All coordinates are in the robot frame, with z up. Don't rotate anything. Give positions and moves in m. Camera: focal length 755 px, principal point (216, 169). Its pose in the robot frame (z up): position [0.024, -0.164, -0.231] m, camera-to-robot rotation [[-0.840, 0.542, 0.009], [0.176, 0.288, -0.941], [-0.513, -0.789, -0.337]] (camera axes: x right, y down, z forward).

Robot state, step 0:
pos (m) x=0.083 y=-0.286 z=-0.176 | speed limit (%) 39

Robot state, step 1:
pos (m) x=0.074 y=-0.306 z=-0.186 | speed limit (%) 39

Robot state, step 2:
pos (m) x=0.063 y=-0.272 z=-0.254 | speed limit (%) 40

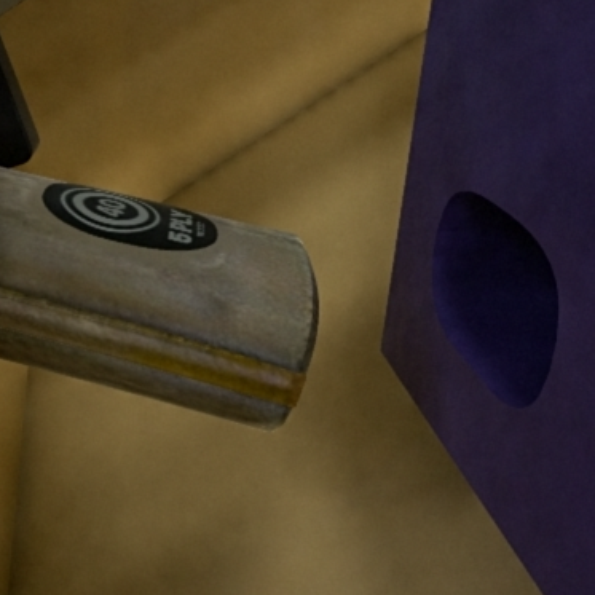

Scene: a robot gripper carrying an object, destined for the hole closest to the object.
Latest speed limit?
40%
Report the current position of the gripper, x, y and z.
x=0.063 y=-0.272 z=-0.254
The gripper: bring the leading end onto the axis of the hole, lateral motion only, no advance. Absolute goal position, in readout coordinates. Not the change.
x=0.060 y=-0.272 z=-0.250
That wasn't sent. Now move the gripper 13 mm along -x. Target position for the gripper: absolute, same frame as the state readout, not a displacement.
x=0.050 y=-0.272 z=-0.254
